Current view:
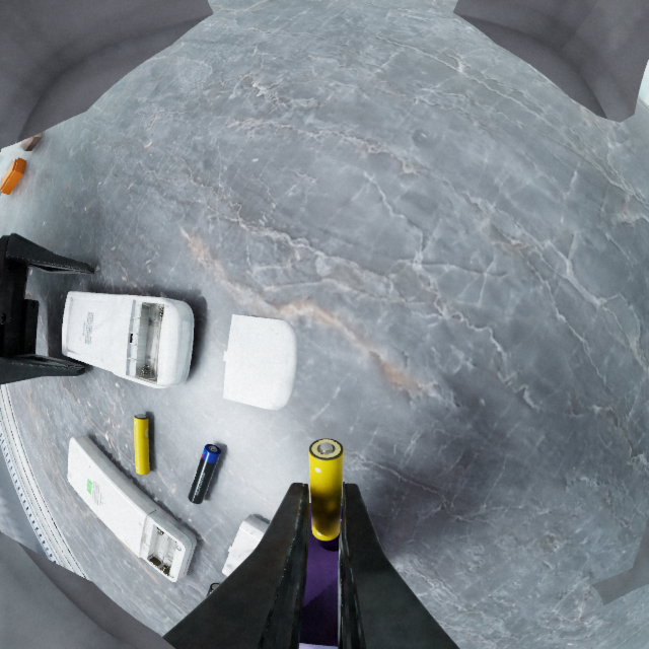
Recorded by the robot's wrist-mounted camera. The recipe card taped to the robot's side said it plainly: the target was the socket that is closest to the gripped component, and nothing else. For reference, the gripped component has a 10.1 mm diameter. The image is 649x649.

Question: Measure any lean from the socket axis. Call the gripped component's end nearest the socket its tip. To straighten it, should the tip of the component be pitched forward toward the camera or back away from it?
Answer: The tip should be pitched back away from the camera.
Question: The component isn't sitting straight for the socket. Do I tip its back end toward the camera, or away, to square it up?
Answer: Toward
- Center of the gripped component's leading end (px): (326, 531)
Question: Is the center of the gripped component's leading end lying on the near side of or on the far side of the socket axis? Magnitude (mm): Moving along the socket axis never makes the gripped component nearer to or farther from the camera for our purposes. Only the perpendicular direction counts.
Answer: Near side, 0.4 mm
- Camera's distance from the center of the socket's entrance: 12.8 cm
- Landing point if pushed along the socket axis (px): (326, 535)
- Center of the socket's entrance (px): (335, 534)
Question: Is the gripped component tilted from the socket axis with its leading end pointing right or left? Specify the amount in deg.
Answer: Left, 1 deg
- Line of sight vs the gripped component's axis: 35 deg
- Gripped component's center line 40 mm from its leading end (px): (326, 454)
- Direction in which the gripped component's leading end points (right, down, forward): [0.00, 0.95, 0.31]
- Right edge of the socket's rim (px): (354, 533)
